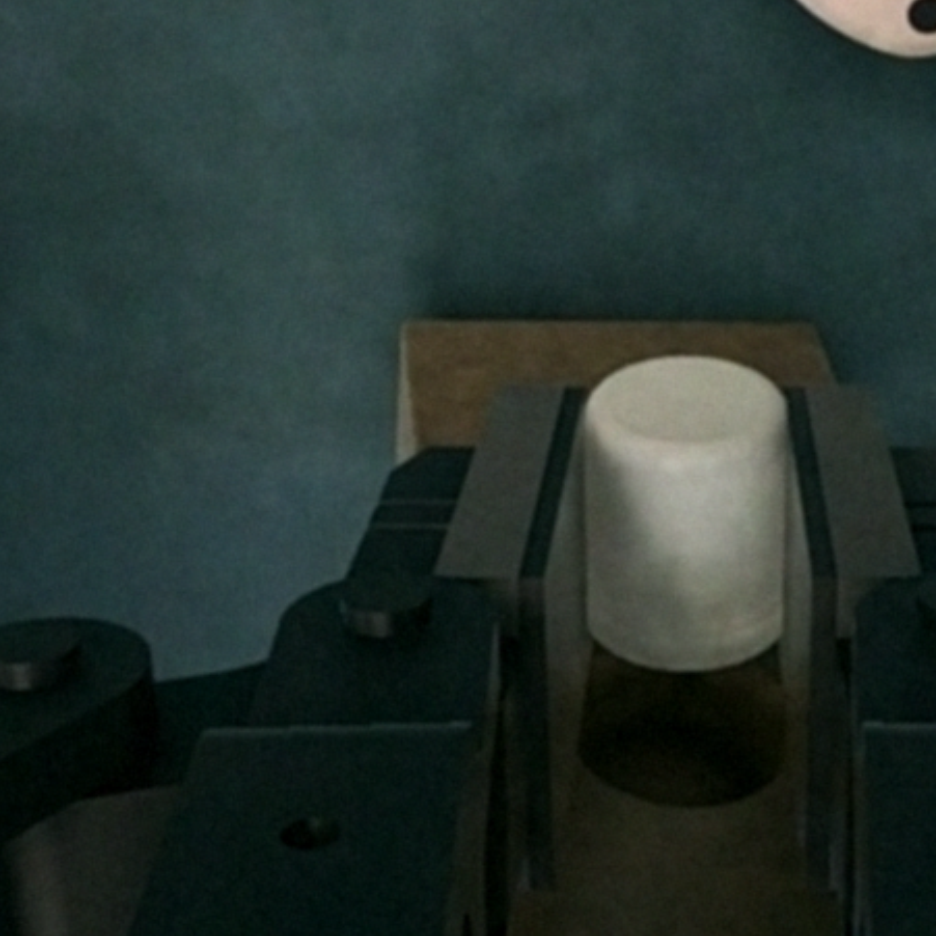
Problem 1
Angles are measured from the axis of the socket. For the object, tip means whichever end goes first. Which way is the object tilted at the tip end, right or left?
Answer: Right
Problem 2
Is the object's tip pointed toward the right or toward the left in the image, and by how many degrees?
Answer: Toward the right, 7.5°
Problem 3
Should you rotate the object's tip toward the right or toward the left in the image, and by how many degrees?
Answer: Toward the left, 7.5°
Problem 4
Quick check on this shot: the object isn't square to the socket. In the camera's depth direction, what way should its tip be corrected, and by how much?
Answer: Away from the camera, 4.8°
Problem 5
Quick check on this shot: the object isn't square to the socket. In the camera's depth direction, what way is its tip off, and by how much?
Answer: Toward the camera, 4.8°
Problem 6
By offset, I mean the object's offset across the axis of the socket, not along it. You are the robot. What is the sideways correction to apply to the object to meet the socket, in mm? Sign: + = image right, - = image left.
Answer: +0.9 mm
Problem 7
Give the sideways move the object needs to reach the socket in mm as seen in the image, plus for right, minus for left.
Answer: +0.9 mm
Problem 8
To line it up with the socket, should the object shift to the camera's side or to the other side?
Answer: the camera's side
